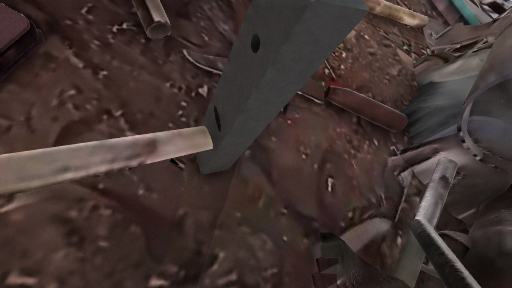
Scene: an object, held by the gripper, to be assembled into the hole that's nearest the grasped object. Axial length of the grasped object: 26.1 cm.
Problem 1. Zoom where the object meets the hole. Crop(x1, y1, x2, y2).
crop(110, 60, 250, 200)
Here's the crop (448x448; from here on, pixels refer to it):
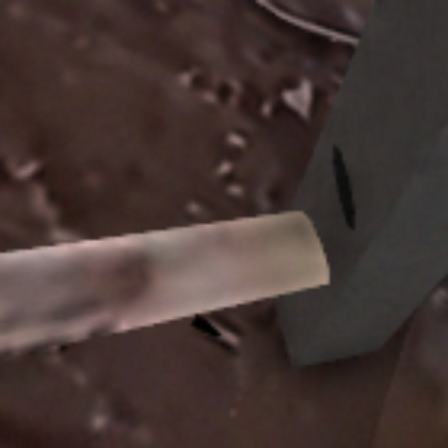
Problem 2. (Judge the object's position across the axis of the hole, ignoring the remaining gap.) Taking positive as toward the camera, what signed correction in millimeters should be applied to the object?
-5 mm
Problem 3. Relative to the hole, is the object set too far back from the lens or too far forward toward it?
Too far forward toward the lens, 5 mm.
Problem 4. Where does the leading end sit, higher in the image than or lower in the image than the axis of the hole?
Lower
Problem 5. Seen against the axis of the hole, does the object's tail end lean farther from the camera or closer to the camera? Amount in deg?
17° closer
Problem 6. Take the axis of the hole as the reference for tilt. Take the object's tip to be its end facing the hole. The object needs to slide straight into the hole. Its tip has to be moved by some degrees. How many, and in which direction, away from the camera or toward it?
17 degrees, toward the camera.
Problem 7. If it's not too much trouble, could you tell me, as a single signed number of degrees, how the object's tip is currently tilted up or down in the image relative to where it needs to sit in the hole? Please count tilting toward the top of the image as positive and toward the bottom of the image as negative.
+2°
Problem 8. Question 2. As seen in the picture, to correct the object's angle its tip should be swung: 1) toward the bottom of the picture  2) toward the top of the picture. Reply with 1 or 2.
1
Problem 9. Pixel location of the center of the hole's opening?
(343, 187)
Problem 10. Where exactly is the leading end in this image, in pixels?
(314, 246)
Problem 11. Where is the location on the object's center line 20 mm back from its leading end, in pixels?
(209, 266)
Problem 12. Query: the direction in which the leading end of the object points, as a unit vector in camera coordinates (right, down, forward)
[0.68, -0.17, 0.71]
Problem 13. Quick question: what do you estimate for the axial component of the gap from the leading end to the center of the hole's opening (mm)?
9
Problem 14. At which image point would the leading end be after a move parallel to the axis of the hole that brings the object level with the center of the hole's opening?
(361, 240)
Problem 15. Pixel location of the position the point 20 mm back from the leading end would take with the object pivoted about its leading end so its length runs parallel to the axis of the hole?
(196, 262)
